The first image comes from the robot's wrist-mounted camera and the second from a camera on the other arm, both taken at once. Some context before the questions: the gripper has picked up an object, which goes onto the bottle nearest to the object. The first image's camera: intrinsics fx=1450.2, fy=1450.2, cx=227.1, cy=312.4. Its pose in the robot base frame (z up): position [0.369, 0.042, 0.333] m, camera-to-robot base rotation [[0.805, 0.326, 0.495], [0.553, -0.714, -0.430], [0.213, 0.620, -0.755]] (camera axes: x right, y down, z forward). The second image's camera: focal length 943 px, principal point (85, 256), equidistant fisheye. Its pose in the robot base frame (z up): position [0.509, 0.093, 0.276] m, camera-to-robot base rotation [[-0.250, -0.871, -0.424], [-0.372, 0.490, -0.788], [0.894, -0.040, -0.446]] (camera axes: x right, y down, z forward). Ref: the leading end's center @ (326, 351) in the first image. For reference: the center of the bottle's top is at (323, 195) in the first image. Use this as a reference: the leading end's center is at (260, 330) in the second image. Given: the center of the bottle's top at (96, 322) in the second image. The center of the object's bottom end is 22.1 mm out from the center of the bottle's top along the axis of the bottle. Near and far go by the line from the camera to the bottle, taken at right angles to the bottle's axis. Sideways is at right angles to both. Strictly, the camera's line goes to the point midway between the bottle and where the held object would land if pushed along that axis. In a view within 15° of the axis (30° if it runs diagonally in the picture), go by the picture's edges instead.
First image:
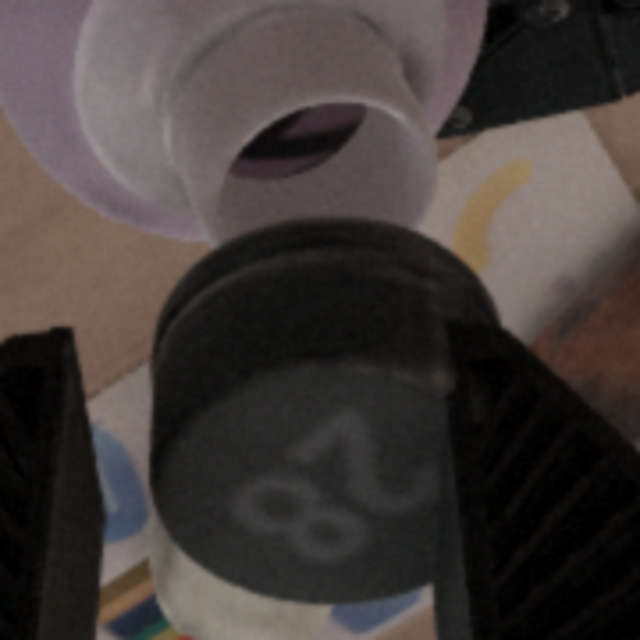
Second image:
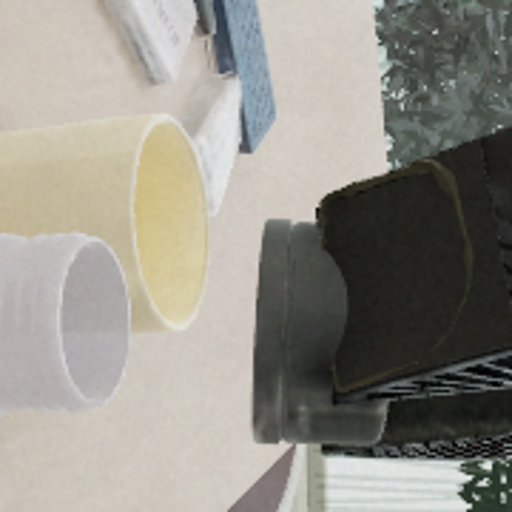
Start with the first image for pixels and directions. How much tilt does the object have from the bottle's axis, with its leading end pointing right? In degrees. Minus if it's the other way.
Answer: +13
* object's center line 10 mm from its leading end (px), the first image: (330, 432)
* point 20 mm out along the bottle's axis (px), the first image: (382, 320)
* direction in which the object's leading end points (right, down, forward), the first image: [0.02, -0.65, 0.76]
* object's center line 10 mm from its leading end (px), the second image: (333, 334)
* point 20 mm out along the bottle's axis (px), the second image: (233, 320)
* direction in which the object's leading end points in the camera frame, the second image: [-0.97, -0.04, 0.24]
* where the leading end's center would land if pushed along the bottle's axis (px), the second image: (113, 332)
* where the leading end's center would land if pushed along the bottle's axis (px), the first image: (268, 209)
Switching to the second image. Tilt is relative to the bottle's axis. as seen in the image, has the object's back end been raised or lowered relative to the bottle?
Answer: it's been lowered.
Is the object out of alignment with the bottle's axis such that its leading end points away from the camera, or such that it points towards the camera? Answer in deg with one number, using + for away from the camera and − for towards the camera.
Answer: -13
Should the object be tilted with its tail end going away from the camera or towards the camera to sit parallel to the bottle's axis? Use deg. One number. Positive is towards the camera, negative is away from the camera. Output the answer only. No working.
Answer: +13
